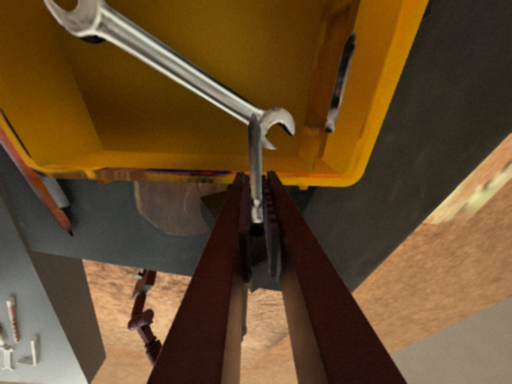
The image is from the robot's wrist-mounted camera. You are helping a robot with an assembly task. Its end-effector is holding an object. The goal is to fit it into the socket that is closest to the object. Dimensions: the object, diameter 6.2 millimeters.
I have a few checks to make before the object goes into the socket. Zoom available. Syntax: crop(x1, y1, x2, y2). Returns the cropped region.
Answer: crop(210, 150, 320, 260)
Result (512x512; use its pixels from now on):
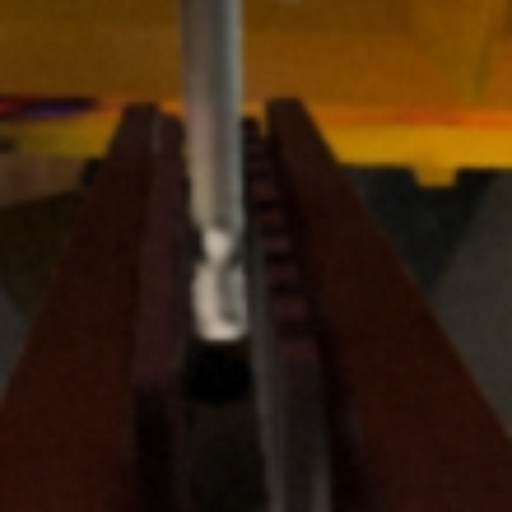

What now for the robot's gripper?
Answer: Tilt the object's back end 4° right and 11° toward the camera, pivoting on its leading end. Then slide it straight in.
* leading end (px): [221, 329]
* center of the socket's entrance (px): [213, 376]
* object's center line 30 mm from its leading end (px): [211, 71]
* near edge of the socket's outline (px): [212, 405]
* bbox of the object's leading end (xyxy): [194, 318, 248, 342]
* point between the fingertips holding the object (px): [215, 194]
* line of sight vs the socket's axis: 49°
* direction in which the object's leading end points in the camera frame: [0.04, 0.96, 0.27]
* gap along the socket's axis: 7 mm
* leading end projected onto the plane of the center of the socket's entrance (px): [219, 377]
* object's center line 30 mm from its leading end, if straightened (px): [233, 82]
